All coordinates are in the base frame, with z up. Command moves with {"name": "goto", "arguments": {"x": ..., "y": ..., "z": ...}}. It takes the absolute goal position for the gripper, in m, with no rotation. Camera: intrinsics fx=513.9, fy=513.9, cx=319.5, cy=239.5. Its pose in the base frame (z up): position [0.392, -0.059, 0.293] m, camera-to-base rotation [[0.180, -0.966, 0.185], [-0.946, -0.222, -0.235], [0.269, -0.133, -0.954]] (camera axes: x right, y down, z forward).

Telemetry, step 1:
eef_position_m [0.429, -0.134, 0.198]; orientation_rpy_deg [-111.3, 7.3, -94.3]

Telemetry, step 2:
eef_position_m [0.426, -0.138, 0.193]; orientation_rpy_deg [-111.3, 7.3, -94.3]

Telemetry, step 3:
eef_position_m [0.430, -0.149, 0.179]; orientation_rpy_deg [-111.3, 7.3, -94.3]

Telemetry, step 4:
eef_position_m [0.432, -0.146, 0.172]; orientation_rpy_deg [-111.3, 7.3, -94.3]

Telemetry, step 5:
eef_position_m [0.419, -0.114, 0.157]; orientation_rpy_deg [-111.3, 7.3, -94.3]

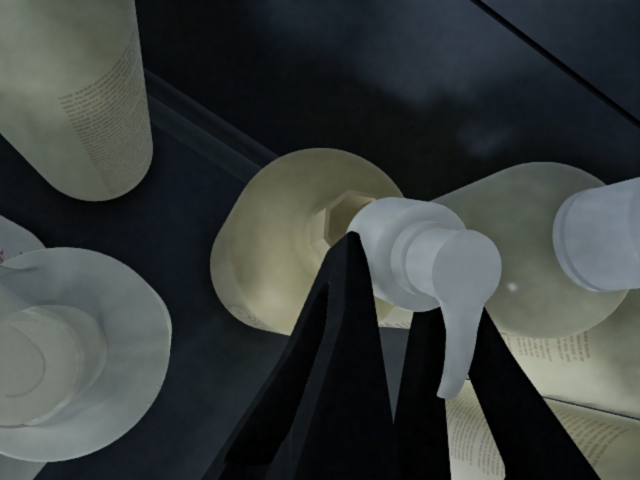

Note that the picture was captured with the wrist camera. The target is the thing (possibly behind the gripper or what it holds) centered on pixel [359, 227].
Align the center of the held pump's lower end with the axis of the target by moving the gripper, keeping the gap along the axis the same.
{"name": "goto", "arguments": {"x": 0.424, "y": -0.106, "z": 0.157}}

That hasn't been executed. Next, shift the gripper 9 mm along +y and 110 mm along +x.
{"name": "goto", "arguments": {"x": 0.529, "y": -0.105, "z": 0.157}}

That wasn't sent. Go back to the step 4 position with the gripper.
{"name": "goto", "arguments": {"x": 0.432, "y": -0.146, "z": 0.172}}
